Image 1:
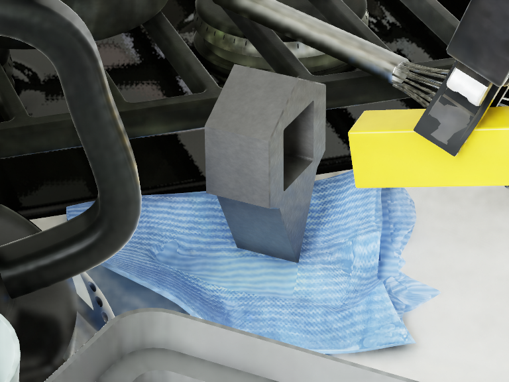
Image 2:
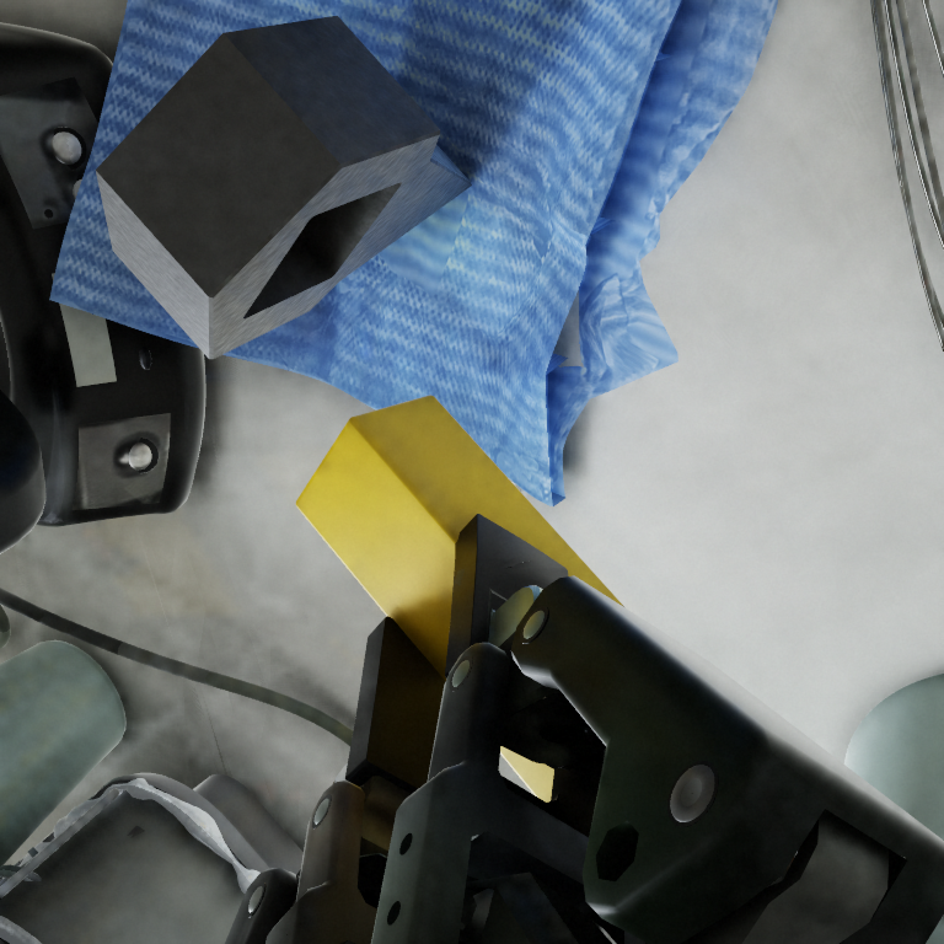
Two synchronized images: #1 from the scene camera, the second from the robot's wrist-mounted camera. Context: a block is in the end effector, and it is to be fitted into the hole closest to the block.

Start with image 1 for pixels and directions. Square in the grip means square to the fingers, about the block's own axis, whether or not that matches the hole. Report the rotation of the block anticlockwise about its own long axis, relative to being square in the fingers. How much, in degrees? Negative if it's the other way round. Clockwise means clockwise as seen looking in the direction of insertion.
8
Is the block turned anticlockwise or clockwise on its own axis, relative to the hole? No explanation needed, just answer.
Clockwise
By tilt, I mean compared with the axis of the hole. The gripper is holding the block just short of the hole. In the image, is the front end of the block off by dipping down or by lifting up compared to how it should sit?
down
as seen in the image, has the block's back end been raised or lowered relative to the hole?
it's been raised.
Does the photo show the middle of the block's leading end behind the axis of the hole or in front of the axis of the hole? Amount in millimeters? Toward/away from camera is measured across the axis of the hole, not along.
In front, 20.9 mm
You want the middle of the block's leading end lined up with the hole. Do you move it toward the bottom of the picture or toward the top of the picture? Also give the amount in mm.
Down, 4.6 mm
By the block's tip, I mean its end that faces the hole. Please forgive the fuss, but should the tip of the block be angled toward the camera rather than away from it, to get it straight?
No
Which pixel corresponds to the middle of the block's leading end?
[359, 149]
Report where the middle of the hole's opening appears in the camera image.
[298, 145]
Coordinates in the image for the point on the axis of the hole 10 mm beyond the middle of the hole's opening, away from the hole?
[318, 150]
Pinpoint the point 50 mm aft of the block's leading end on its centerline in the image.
[470, 146]
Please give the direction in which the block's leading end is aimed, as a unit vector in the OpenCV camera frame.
[-0.94, 0.02, 0.35]
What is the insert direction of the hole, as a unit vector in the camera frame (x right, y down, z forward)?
[-0.90, -0.22, 0.39]
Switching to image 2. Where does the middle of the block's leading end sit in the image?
[363, 447]
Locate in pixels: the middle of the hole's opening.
[323, 250]
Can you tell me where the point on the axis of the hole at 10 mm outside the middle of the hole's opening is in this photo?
[354, 285]
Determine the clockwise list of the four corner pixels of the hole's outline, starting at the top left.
[311, 216], [404, 180], [333, 277], [241, 320]
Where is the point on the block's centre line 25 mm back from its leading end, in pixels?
[439, 535]
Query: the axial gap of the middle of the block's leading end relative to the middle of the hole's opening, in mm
36.9 mm
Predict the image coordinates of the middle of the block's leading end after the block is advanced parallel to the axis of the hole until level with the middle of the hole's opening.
[246, 316]
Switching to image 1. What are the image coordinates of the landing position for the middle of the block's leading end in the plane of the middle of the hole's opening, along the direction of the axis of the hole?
[284, 131]
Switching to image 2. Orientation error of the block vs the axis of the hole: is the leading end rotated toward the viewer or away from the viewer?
Away
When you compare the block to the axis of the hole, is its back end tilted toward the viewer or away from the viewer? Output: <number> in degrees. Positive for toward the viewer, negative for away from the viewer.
14
